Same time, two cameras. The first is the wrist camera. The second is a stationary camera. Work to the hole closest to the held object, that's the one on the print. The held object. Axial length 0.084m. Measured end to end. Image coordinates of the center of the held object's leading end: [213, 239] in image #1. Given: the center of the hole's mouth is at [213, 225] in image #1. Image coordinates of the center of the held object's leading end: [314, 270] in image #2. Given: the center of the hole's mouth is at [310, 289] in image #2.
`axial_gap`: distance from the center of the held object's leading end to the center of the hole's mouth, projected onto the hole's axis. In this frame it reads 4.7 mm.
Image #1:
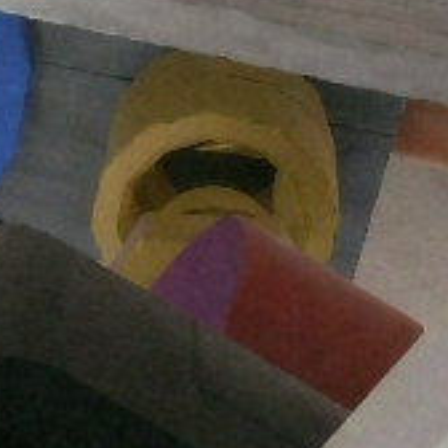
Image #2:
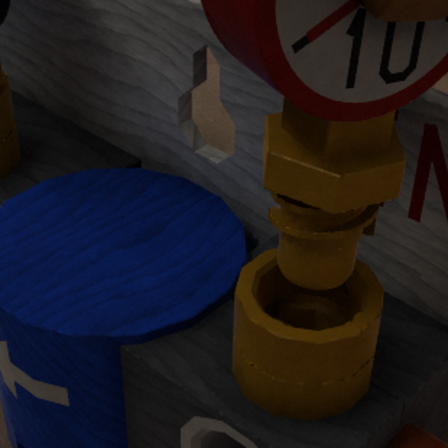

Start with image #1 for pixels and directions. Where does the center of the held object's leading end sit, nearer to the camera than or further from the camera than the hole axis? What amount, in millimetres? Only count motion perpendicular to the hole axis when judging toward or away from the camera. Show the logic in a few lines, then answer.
Image #1: leading end at [213, 239], hole at [213, 225]
Image #2: leading end at [314, 270], hole at [310, 289]
Let g be the gap along the axis, d the offset away from image #1's camera, and s the offset to the right in image #1
s ≈ 0.2 mm
In image #1 it looks 1.7 mm out along the axis: 0.47 g + 0.88 d = 1.7
In image #2 it looks 3.8 mm out along the axis: 0.76 g - 0.59 d - 0.28 s = 3.8
Solving: g = 4.6 mm, d = -0.5 mm
So: Nearer, 0.5 mm
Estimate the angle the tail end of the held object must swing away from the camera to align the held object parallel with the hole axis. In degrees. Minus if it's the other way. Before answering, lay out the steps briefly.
If it were straight, the held object would be seen about 28° from end-on
It's seen about 23° from end-on
Its tail end leans 28 - 23 = 5° nearer to the camera, so its leading end points further from the camera
So: 5
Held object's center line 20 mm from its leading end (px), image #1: [208, 313]
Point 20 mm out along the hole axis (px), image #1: [207, 310]
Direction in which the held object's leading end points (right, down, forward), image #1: [0.10, -0.36, 0.93]
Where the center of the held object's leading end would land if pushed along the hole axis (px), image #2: [312, 288]
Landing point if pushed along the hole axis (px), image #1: [215, 221]
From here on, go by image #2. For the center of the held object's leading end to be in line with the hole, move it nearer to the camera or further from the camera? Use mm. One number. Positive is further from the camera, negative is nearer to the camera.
-0.4
